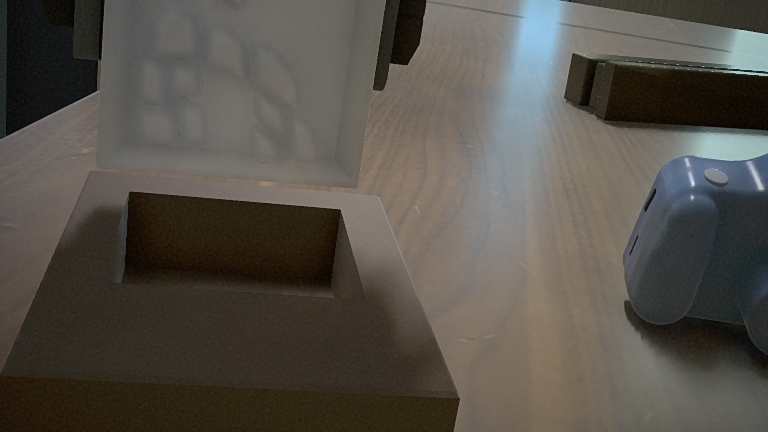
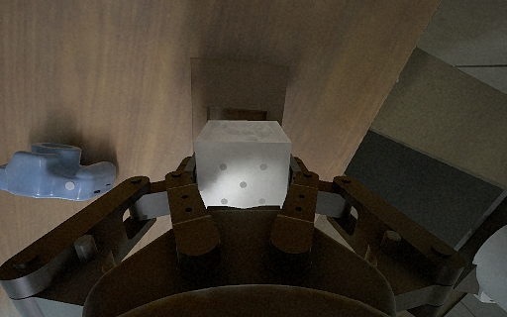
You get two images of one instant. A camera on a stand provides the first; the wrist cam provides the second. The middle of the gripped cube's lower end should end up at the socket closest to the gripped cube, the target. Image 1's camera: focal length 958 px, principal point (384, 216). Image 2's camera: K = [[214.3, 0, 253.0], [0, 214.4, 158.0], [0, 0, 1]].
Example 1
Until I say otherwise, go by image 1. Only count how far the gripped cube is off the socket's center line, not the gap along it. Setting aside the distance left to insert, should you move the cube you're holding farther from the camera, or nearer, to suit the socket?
Nearer
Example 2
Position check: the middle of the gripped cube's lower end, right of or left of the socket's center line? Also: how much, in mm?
Left, 4.9 mm
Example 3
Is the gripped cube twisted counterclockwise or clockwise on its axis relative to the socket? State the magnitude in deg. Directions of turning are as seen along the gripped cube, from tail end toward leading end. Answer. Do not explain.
Counterclockwise, 3.3°
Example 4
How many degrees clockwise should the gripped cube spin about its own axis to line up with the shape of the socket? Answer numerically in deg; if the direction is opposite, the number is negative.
3.3
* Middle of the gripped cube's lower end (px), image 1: (224, 142)
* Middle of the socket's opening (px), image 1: (237, 240)
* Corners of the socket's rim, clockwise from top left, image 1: (129, 191), (340, 209), (366, 300), (101, 282)
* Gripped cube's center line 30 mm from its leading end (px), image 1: (237, 11)
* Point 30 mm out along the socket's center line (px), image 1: (249, 116)
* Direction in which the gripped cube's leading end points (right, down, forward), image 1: [-0.15, 0.93, 0.33]
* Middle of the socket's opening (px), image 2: (237, 139)
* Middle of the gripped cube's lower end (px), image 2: (242, 152)
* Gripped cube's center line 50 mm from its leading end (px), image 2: (243, 182)
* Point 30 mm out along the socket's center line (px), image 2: (237, 150)
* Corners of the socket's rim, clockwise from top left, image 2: (206, 106), (270, 111), (264, 168), (206, 165)
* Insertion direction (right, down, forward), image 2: [-0.06, -0.37, 0.93]
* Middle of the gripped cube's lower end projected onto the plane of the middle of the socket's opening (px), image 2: (242, 144)
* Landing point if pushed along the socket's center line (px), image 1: (216, 232)
